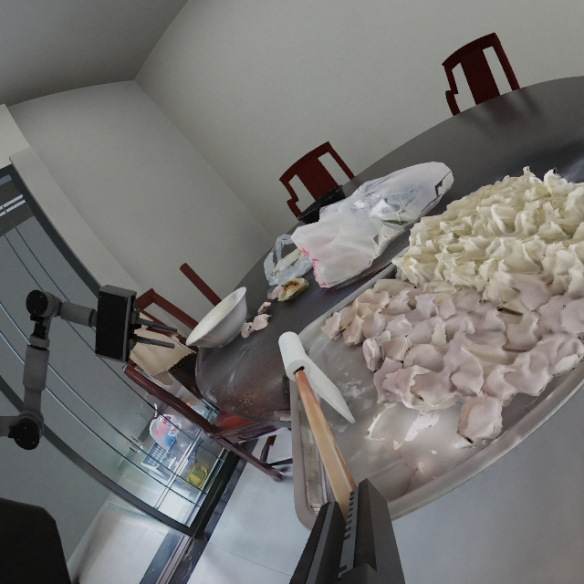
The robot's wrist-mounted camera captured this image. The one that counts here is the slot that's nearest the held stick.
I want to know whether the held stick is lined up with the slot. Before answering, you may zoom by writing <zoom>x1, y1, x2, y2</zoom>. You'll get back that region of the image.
<zoom>230, 320, 330, 420</zoom>
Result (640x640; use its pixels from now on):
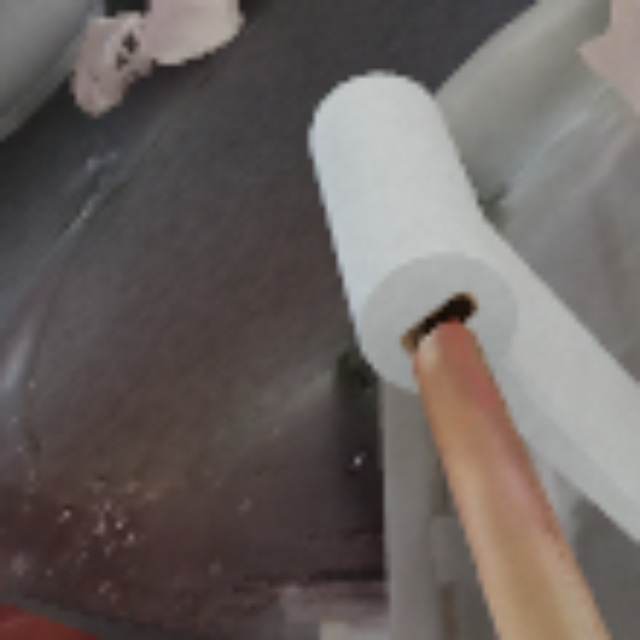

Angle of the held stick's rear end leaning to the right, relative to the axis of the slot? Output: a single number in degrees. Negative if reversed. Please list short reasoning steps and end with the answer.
Leading end at (438, 338)
30 mm back along its center line: (505, 513)
If it were straight, that would be at (496, 513)
The difference has a component of 8.8 px to the right
At about 11.94 px/mm, that's 8.8 / 11.94 = 0.7 mm
Its rear end leans asin(0.7 / 30) = 1° that way, so its leading end points to the left
Answer: 1

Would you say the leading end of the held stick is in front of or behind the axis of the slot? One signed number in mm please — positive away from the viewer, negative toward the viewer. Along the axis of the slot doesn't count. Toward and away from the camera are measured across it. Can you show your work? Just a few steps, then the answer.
Leading end at (438, 338), slot at (439, 324)
Gap along the axis ≈ 8.1 mm
Pushed straight in, it lands at (425, 298)
Its miss has a component of 28.9 px toward the viewer
Scale that way ≈ 8.43 px/mm
Offset = 28.9 / 8.43 = 3.4 mm
Answer: -3.4
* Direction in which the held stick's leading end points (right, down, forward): [-0.17, -0.25, 0.95]
